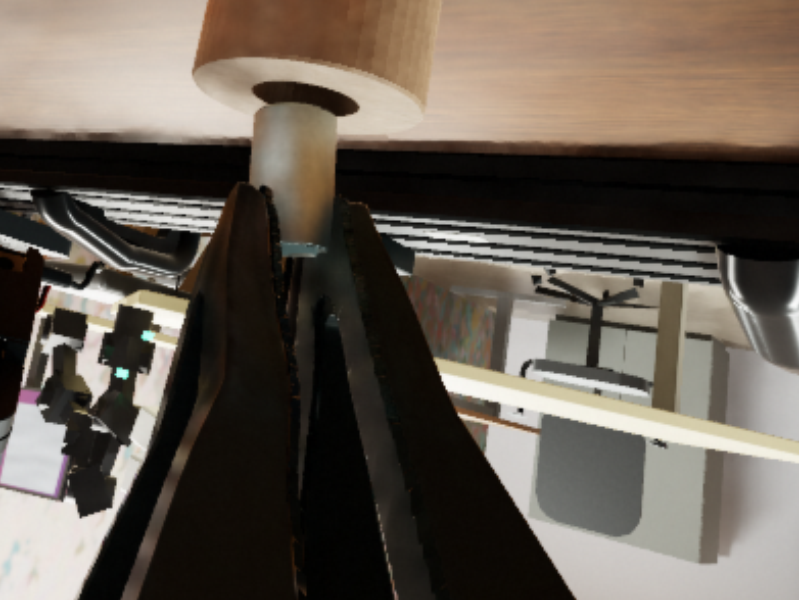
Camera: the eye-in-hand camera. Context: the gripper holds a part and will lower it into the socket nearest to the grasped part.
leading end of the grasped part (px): (295, 114)
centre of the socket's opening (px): (305, 99)
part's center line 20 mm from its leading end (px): (287, 246)
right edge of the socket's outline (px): (359, 109)
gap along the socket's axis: 2.0 mm
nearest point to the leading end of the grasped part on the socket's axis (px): (302, 112)
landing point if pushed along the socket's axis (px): (297, 102)
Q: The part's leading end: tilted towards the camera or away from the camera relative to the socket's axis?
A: away
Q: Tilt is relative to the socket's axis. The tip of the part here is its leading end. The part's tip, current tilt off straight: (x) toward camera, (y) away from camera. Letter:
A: y
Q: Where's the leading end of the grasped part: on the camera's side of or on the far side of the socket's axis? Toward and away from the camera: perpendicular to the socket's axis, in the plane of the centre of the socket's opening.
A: far side
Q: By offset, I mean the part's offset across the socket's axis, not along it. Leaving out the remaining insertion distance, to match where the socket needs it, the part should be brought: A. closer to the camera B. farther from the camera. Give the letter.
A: A
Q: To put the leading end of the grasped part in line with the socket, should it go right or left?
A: right
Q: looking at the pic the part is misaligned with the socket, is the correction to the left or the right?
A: to the right
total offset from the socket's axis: 2.4 mm
